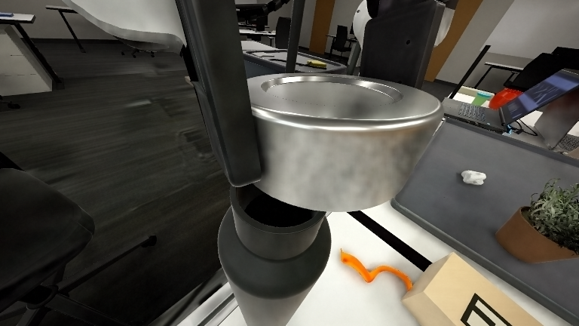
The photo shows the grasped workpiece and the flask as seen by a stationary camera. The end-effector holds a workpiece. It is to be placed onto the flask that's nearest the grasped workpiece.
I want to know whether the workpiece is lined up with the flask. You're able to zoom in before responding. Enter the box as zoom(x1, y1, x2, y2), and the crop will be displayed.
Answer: zoom(190, 36, 480, 326)
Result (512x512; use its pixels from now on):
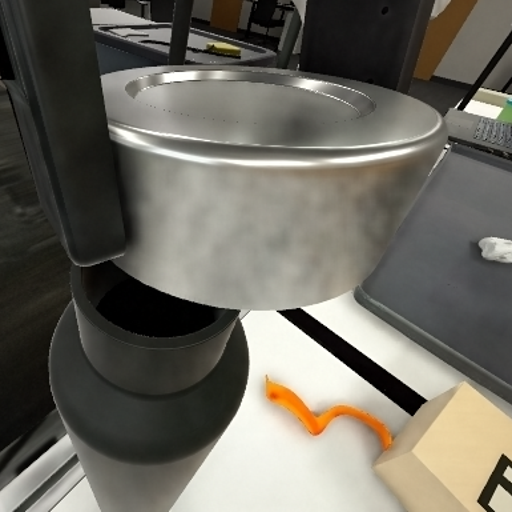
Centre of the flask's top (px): (161, 265)
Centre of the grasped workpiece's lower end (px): (226, 202)
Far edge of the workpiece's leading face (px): (228, 151)
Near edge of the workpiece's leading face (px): (222, 311)
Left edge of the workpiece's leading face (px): (96, 189)
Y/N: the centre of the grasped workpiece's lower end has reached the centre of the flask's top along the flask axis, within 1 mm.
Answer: No
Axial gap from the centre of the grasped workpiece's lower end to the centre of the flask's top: 2.7 cm
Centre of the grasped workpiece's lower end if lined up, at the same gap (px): (170, 182)
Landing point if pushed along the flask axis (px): (204, 283)
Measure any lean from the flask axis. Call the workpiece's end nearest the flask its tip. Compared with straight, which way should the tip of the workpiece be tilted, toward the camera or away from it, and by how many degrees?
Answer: Away from the camera, 4°
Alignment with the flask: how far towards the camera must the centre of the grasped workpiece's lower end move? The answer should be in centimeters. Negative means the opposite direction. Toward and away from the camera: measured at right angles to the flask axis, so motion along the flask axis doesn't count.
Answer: -0.3
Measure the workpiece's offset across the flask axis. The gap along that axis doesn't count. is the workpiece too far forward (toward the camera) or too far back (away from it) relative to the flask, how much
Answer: too far forward, 3 mm
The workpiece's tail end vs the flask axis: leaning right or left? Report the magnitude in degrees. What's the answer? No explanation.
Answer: Left, 5°
